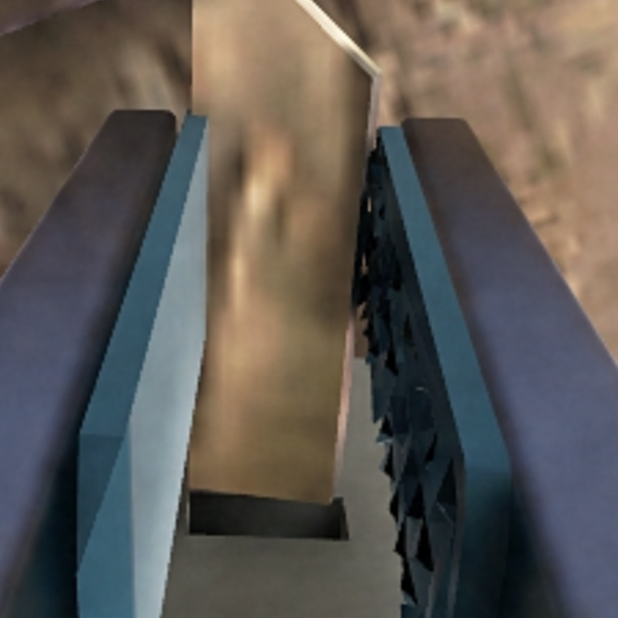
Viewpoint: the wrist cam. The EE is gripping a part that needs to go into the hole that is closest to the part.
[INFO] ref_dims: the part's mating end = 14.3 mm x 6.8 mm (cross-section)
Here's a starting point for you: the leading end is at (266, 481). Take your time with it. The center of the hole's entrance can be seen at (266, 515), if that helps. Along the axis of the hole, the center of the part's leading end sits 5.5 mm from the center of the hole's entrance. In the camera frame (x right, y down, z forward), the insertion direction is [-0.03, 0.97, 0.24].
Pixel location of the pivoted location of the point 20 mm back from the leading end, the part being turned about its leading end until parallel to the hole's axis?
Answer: (274, 282)
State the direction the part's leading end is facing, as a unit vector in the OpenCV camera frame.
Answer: [-0.04, 0.97, 0.24]
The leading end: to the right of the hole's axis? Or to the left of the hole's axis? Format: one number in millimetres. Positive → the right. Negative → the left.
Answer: 0
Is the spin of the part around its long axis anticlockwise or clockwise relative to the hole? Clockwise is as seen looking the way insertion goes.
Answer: clockwise
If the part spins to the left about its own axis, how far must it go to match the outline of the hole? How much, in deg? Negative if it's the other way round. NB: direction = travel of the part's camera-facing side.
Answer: -13
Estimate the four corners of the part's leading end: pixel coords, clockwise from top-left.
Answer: (207, 456), (341, 476), (330, 508), (187, 487)
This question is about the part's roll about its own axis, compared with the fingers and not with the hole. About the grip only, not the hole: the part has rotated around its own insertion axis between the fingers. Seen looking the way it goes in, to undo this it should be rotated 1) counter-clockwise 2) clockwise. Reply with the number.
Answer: 1
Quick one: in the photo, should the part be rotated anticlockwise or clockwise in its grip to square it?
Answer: It should be rotated anticlockwise in its grip.
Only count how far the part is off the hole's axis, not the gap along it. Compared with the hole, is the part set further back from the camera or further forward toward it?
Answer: Further forward
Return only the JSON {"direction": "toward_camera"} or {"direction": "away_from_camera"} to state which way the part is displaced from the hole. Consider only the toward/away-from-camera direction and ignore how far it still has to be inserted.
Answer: {"direction": "toward_camera"}
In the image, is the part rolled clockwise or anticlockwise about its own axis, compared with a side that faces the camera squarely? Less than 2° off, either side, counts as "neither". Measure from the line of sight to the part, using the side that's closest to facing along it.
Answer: clockwise
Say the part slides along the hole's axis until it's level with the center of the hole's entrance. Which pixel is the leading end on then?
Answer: (263, 533)
